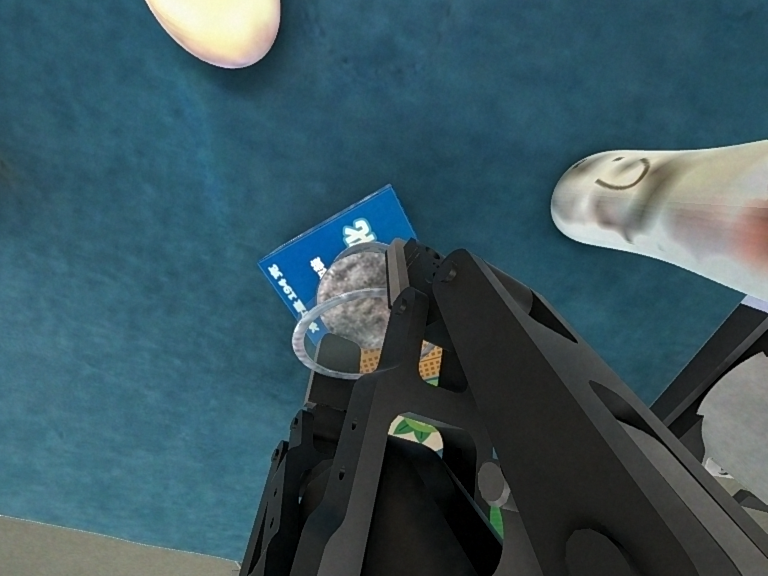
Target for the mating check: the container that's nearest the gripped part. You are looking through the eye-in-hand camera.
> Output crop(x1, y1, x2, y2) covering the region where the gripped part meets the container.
crop(240, 230, 500, 490)
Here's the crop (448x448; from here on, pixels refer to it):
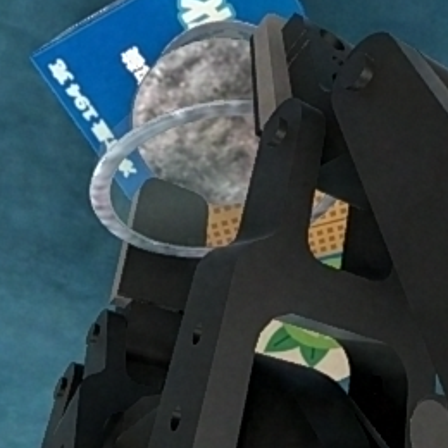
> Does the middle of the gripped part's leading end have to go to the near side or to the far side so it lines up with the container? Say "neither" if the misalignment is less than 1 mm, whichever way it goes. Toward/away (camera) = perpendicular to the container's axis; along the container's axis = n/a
Far side
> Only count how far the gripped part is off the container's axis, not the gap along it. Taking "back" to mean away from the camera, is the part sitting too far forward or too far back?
too far forward
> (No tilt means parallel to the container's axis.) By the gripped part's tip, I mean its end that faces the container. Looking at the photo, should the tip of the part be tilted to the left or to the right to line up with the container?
To the right.
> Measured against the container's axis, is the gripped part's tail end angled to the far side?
Yes
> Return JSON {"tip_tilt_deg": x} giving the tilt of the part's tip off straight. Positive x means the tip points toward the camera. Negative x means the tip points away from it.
{"tip_tilt_deg": 23}
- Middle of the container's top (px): [223, 126]
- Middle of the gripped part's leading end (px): [221, 172]
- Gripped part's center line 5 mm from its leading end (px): [224, 189]
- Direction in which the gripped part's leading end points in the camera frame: [-0.15, -0.70, 0.70]
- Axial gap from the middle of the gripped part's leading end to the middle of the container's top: 0.0355 m
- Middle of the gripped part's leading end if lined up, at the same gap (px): [218, 186]
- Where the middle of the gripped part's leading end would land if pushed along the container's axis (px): [226, 115]
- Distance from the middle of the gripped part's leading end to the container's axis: 0.0039 m
